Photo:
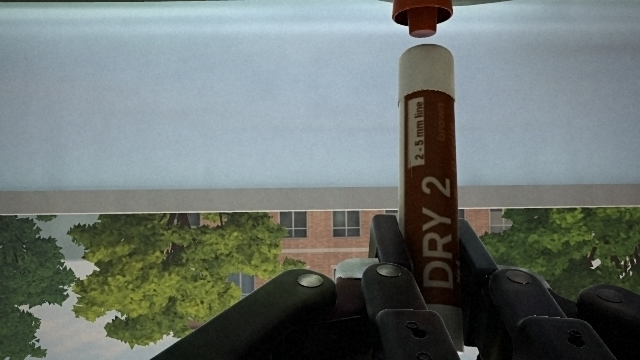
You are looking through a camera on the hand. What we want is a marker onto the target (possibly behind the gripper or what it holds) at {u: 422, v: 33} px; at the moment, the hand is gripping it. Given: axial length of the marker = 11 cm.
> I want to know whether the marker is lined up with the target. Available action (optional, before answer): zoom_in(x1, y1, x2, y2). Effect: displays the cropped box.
zoom_in(370, 0, 510, 140)
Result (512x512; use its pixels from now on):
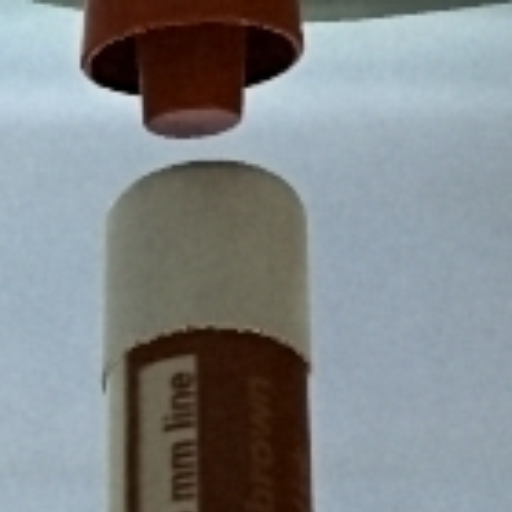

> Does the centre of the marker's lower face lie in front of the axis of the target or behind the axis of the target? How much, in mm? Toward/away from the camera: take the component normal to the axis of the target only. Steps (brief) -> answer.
Leading end at (203, 216), target at (193, 124)
Gap along the axis ≈ 6.2 mm
Pushed straight on, it lands at (201, 147)
Its miss has a component of 24.3 px away from the viewer
Scale that way ≈ 3.56 px/mm
Offset = 24.3 / 3.56 = 6.8 mm
=> 6.8 mm behind

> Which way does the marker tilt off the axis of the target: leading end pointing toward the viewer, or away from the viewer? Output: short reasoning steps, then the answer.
If it were straight, the marker would be seen about 75° from end-on
It's seen about 55° from end-on
Its rear end leans 75 - 55 = 20° toward the viewer, so its leading end points away from the viewer
=> Away

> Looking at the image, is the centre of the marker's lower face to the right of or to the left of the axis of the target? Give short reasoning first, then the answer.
Leading end at (203, 216), target at (193, 124)
Gap along the axis ≈ 6.2 mm
Pushed straight on, it lands at (201, 147)
Its miss has a component of 7.8 px to the right
Scale that way ≈ 11.73 px/mm
Offset = 7.8 / 11.73 = 0.7 mm
=> Right
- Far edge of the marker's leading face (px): (204, 272)
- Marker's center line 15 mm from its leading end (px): (206, 363)
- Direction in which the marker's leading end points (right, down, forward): [0.05, -0.92, 0.38]
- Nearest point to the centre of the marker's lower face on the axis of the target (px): (195, 195)
